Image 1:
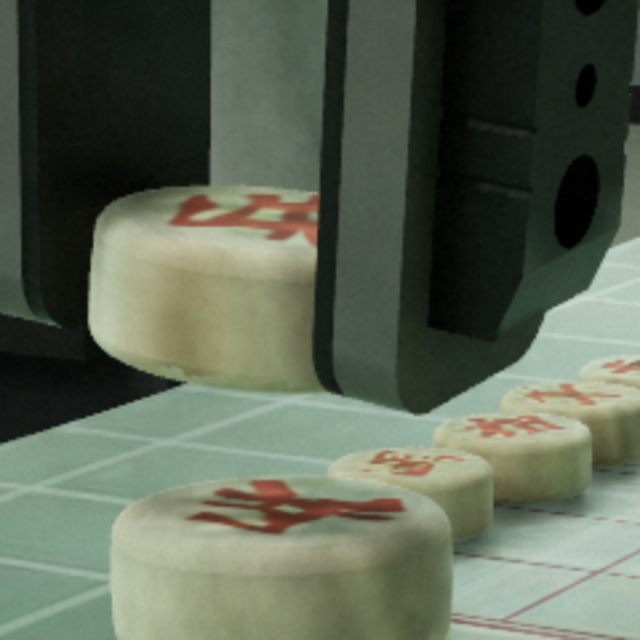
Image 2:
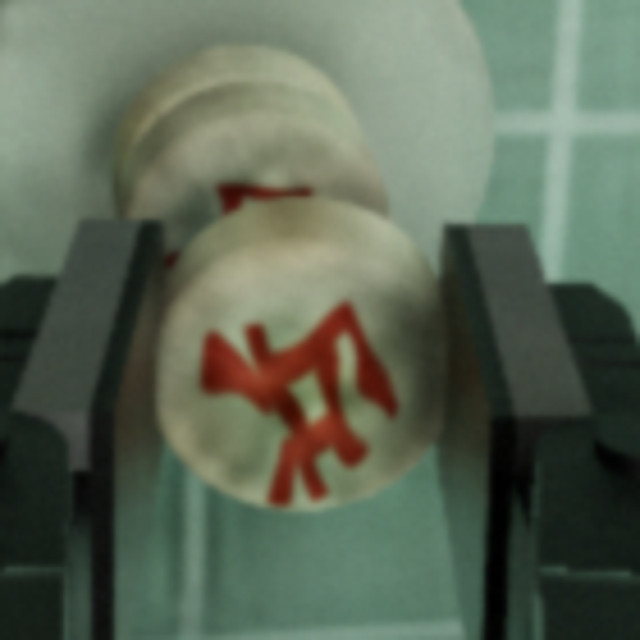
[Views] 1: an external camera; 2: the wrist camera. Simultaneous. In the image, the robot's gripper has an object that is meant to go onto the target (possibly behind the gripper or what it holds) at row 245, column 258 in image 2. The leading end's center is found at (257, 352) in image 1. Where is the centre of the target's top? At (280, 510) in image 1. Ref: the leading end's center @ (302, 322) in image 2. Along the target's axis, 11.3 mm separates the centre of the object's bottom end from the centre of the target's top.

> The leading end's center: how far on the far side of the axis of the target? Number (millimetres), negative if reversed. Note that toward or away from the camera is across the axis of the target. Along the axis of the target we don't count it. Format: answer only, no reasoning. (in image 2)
2.0
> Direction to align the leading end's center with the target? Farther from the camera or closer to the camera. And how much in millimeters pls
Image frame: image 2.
Closer, 2.0 mm
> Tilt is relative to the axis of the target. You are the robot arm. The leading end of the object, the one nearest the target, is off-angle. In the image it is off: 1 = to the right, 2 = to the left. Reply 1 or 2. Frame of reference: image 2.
1
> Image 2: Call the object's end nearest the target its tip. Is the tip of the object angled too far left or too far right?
Too far right
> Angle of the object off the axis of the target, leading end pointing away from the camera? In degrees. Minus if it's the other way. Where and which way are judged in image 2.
1
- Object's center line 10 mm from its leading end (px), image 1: (268, 218)
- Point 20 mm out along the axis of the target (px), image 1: (275, 240)
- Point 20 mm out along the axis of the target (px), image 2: (281, 362)
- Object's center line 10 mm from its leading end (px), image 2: (301, 386)
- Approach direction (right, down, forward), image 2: [-0.15, -0.30, 0.94]
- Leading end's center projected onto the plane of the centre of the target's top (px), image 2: (287, 258)
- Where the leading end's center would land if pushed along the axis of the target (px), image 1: (260, 501)
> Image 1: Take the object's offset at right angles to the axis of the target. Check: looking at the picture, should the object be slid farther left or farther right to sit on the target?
Farther right
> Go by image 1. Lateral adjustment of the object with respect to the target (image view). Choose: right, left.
Right
